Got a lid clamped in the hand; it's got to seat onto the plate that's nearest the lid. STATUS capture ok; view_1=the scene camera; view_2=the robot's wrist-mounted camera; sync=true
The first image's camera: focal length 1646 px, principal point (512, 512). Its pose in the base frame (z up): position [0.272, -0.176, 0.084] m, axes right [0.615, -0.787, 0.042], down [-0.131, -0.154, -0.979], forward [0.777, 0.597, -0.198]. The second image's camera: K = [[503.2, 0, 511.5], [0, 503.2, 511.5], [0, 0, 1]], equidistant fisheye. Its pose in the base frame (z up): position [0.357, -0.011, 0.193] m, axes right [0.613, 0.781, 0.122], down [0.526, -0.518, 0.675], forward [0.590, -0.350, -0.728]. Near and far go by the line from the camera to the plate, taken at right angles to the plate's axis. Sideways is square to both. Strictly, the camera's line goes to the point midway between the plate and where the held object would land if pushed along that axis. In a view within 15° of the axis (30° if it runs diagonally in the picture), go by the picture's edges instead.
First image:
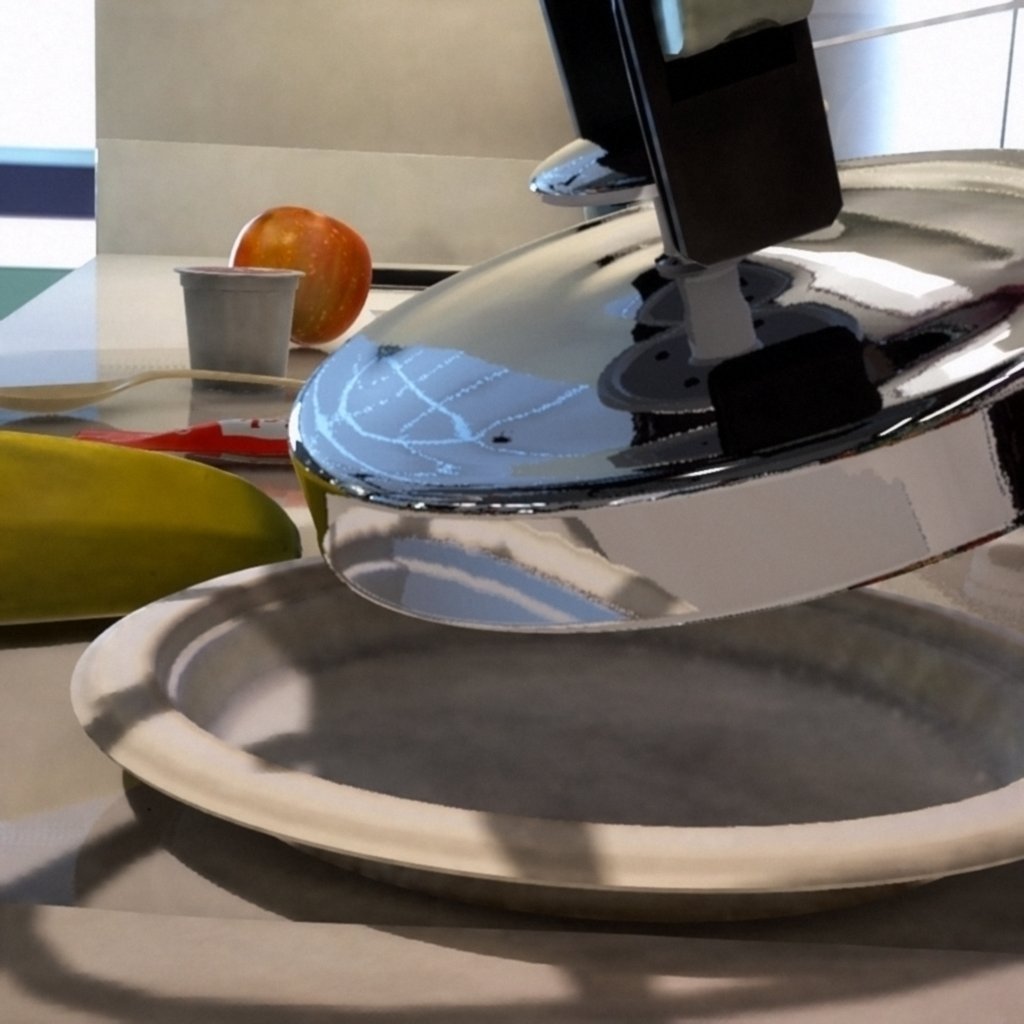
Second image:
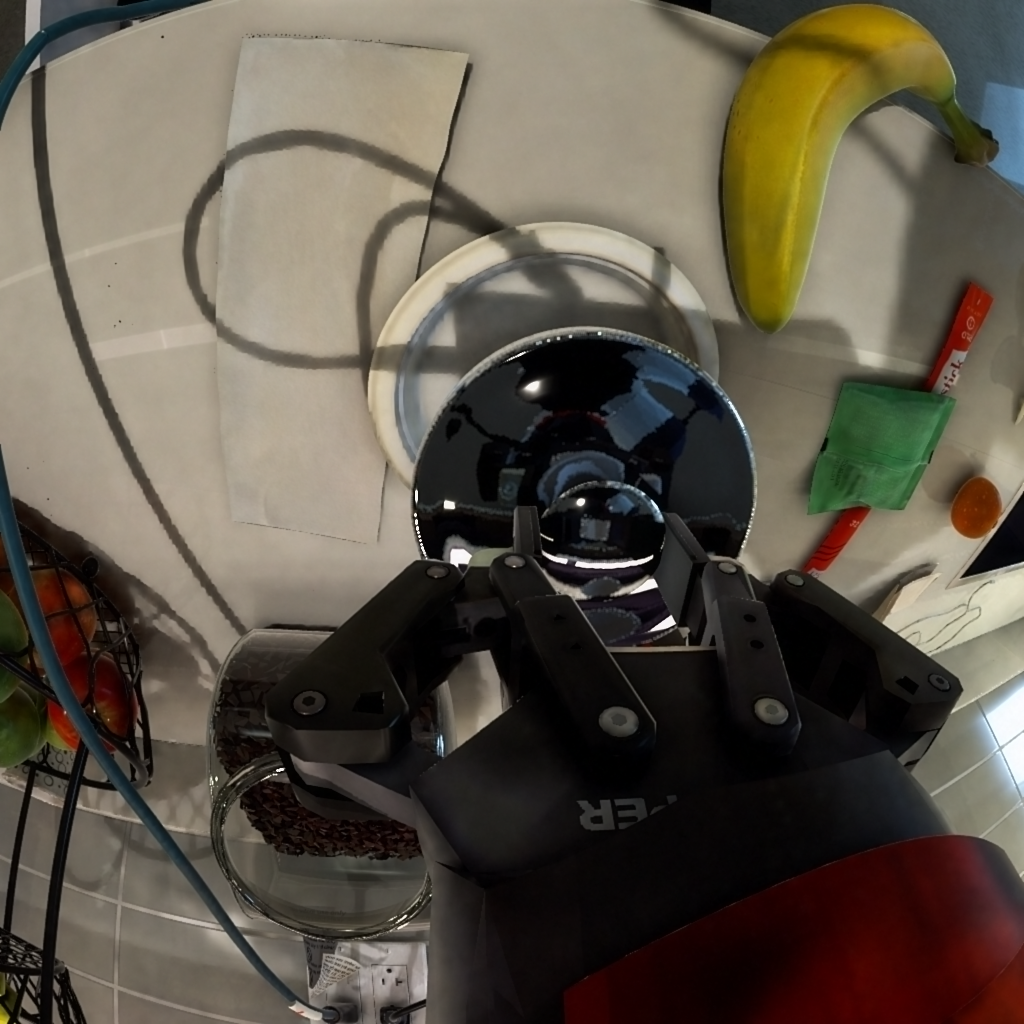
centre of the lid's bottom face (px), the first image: (739, 413)
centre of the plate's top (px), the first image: (604, 653)
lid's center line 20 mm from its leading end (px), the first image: (710, 287)
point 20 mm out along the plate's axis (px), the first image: (612, 519)
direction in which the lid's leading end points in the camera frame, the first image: [0.27, 0.88, 0.38]
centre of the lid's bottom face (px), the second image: (584, 497)
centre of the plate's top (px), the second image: (555, 405)
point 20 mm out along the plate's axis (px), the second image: (565, 432)
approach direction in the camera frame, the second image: [-0.12, -0.68, 0.73]
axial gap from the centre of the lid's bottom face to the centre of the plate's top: 3.5 cm
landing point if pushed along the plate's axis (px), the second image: (566, 445)
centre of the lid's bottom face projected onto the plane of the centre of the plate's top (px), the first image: (723, 637)
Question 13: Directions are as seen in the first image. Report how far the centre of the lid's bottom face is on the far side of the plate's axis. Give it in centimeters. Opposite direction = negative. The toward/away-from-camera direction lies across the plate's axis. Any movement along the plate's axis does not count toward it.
1.3
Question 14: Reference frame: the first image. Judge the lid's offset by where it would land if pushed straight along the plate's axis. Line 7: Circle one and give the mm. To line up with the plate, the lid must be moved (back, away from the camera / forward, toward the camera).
Forward, toward the camera, 13 mm
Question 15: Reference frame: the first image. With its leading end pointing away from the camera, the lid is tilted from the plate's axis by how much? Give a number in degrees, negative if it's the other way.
14.1
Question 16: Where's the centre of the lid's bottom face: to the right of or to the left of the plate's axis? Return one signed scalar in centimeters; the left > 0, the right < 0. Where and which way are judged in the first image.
-1.8
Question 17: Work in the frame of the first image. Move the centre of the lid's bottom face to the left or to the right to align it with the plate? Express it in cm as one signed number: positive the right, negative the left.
-1.8
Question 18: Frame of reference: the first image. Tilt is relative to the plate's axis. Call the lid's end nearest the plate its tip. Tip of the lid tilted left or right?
Right
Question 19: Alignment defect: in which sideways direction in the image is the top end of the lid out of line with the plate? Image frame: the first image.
Left
